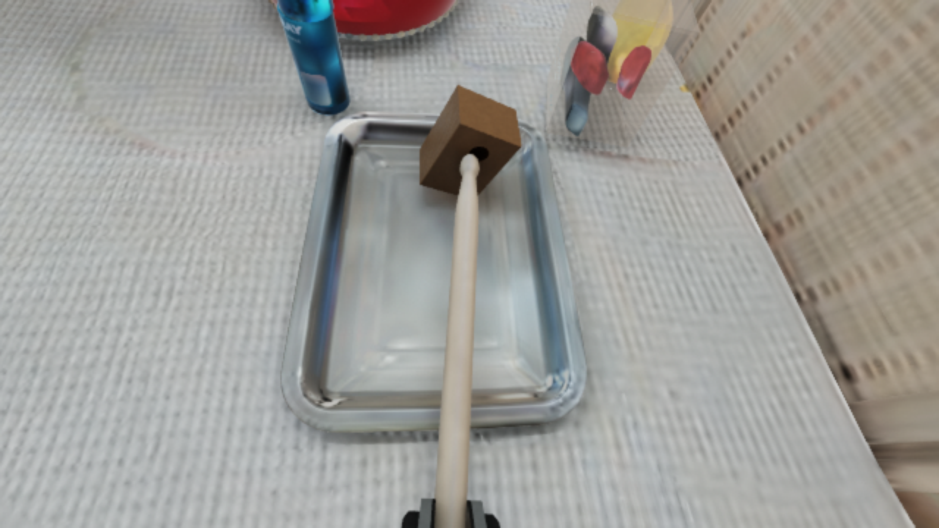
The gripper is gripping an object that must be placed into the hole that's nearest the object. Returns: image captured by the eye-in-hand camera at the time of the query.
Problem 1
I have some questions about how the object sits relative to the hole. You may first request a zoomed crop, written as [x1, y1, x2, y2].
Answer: [410, 100, 560, 250]
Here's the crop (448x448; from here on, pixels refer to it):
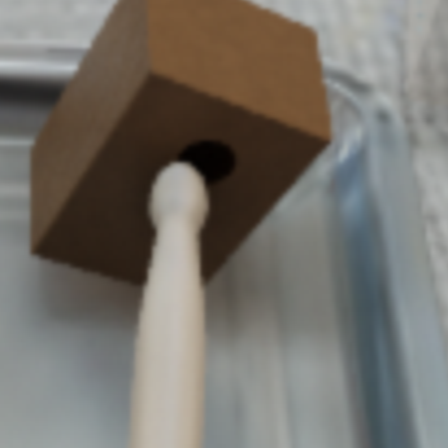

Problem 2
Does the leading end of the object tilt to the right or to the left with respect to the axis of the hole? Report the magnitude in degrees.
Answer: Right, 6°

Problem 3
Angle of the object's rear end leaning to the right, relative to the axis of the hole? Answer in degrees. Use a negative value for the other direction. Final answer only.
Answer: -6

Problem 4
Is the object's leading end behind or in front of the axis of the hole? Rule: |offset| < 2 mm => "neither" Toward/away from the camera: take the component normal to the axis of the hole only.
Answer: neither
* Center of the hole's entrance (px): (206,162)
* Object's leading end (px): (180,168)
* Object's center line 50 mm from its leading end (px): (171,345)
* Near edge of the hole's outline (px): (204,140)
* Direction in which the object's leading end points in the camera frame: [0.04, -0.90, 0.44]
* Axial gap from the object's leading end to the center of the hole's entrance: 2 mm
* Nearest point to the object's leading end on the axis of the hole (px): (206,168)
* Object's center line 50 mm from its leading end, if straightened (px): (194,342)
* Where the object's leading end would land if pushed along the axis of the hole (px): (180,163)
